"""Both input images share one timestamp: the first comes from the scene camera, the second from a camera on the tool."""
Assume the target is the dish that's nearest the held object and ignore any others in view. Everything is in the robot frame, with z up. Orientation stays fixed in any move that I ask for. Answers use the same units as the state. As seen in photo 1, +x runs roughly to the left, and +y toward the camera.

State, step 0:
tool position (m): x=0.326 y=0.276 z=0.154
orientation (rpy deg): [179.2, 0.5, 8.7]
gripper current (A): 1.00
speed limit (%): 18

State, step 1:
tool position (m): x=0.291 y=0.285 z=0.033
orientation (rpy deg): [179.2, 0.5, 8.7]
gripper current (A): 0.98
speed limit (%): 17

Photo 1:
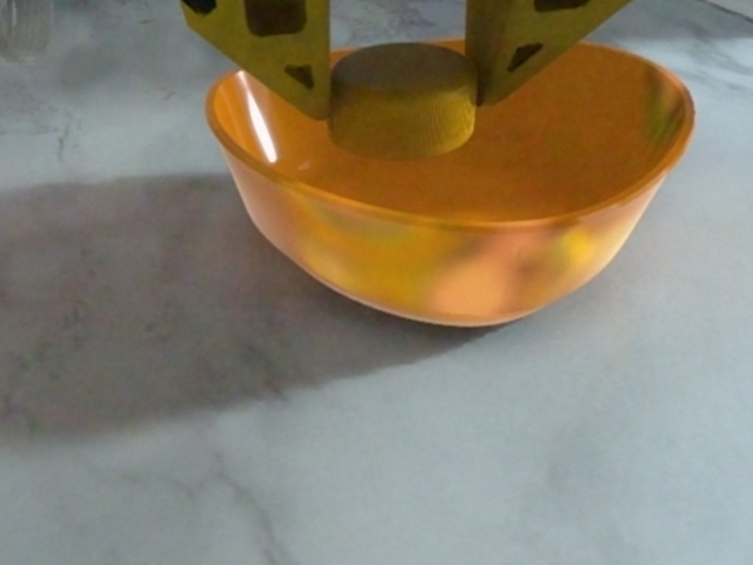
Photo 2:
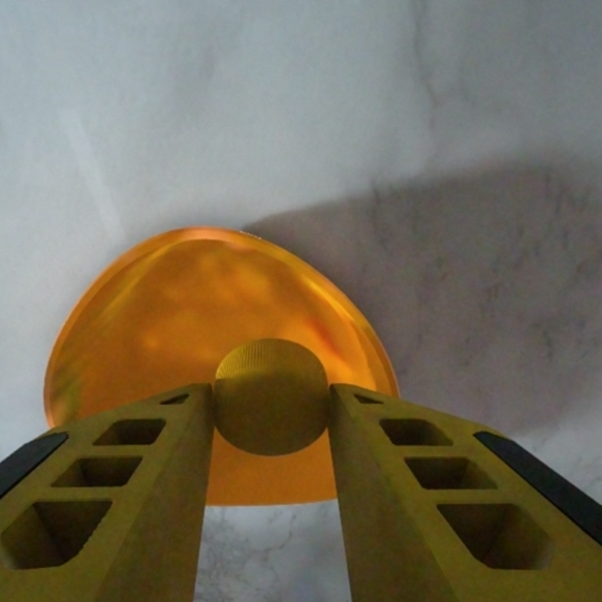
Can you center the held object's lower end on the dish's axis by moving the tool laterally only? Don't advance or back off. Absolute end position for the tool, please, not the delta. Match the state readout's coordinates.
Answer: x=0.281 y=0.268 z=0.033
